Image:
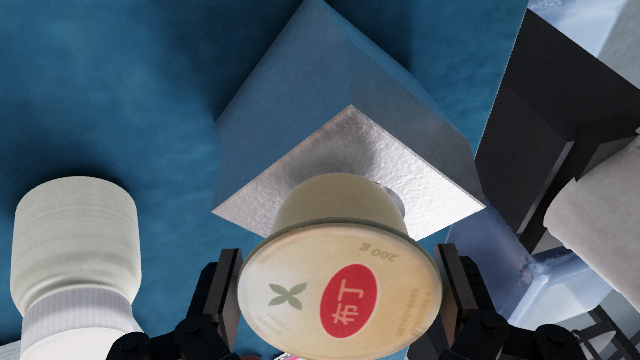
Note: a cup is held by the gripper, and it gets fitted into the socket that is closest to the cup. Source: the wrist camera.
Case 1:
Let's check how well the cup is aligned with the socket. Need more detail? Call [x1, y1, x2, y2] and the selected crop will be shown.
[120, 20, 450, 350]
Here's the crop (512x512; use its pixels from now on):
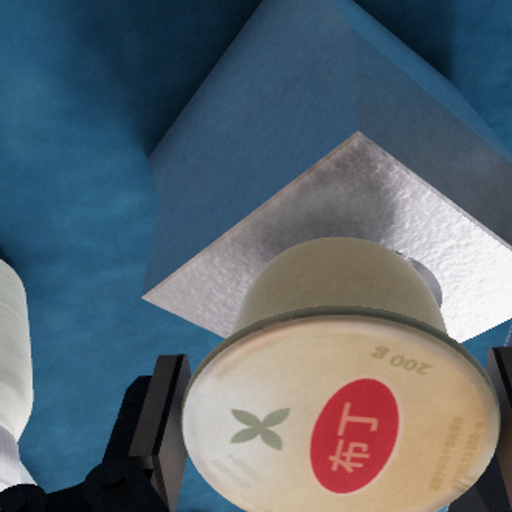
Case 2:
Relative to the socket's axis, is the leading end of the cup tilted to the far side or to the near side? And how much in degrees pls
far side, 16°
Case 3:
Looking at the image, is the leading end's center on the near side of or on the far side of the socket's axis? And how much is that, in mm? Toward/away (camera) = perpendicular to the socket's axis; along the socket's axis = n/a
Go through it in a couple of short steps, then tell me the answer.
Leading end at (338, 308), socket at (347, 304)
Gap along the axis ≈ 16.3 mm
Pushed straight in, it lands at (337, 266)
Its miss has a component of 38.5 px to the near side
Scale that way ≈ 1.85 px/mm
Offset = 38.5 / 1.85 = 20.8 mm
Answer: near side, 20.8 mm
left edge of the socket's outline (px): (254, 306)
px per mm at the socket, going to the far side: 1.7
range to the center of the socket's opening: 24.8 cm
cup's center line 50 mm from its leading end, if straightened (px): (341, 469)
